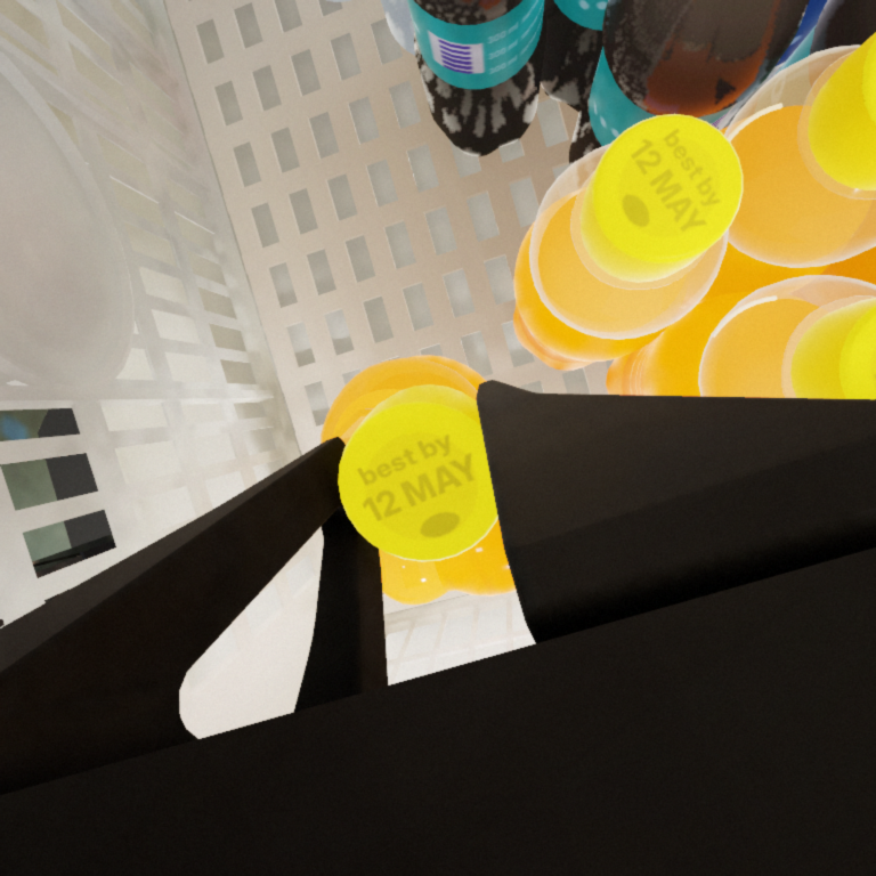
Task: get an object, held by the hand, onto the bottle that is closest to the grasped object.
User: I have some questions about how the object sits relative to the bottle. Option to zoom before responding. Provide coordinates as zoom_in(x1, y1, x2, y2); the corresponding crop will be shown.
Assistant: zoom_in(250, 240, 630, 620)
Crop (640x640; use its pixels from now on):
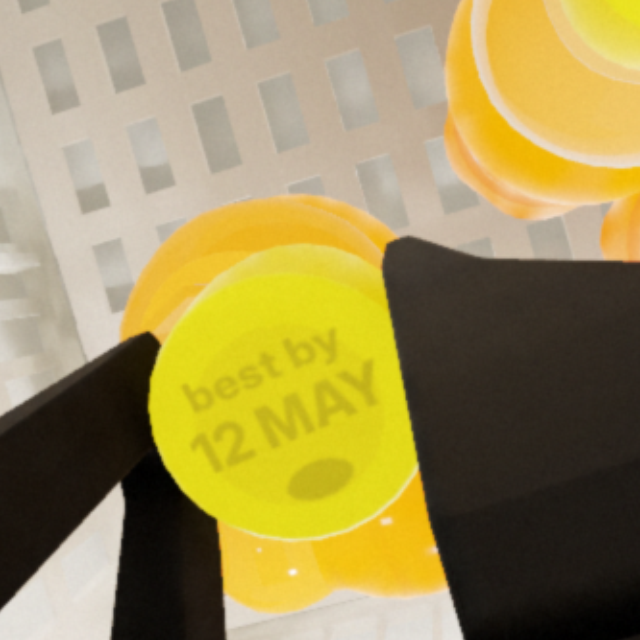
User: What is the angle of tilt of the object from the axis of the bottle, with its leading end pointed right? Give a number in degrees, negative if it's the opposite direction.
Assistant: -2.6
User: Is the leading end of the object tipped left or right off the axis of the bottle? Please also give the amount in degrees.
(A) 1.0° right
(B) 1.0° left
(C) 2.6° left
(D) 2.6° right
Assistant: C
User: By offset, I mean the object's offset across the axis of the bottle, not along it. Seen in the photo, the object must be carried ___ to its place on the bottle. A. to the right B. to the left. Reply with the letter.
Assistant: B
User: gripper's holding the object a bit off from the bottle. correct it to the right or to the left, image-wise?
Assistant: to the left
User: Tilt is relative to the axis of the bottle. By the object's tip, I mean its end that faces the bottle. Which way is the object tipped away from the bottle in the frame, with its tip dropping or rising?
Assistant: rising
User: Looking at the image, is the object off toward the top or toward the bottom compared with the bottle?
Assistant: It's off toward the top of the image.
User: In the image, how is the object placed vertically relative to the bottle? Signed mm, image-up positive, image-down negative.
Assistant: +2 mm
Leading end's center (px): (305, 361)
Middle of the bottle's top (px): (216, 371)
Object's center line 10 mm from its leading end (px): (296, 388)
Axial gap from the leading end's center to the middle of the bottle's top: 0.009 m
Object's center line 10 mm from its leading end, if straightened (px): (292, 372)
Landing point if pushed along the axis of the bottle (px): (314, 353)
